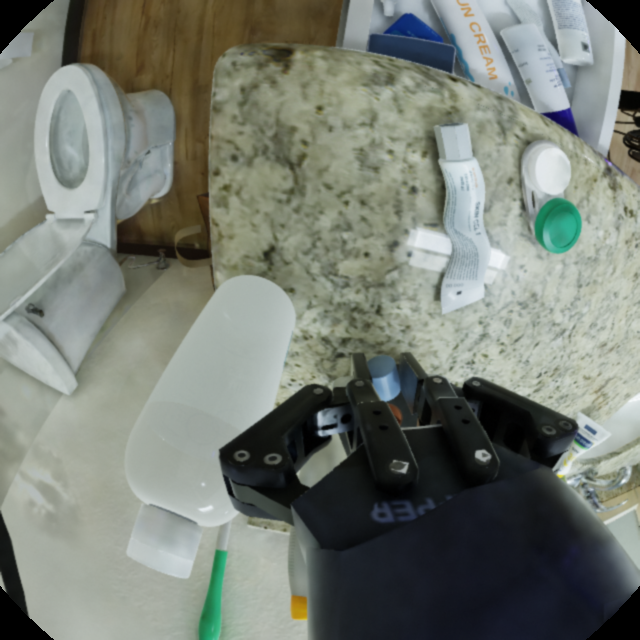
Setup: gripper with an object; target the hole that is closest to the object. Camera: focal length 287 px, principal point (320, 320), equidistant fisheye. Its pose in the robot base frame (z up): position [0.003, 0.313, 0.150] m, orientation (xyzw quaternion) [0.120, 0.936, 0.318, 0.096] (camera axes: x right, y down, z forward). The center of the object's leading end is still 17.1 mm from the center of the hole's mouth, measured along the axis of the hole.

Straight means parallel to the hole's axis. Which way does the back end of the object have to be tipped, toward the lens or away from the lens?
Toward the lens

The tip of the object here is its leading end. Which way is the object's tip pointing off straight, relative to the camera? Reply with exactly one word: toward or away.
toward

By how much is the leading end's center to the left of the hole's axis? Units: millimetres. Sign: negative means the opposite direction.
-4.5

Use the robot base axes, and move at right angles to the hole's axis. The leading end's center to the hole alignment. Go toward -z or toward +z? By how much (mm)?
10.8 mm +z

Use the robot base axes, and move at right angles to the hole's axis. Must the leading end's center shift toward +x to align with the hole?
yes

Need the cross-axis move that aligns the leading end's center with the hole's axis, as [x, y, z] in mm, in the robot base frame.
[3.0, 0.0, 10.8]

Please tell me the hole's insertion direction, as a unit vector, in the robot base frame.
[0.00, 1.00, 0.00]

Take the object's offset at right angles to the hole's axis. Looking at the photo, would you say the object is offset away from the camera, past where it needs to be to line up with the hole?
Yes

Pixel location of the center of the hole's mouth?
(383, 419)

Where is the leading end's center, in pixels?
(384, 389)

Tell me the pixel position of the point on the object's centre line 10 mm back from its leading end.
(381, 378)

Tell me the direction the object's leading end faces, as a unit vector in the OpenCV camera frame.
[0.32, 0.83, 0.46]

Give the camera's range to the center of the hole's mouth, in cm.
18.9 cm

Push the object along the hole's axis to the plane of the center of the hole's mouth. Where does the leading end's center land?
(387, 404)

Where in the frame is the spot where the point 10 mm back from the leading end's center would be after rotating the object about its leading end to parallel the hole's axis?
(382, 379)
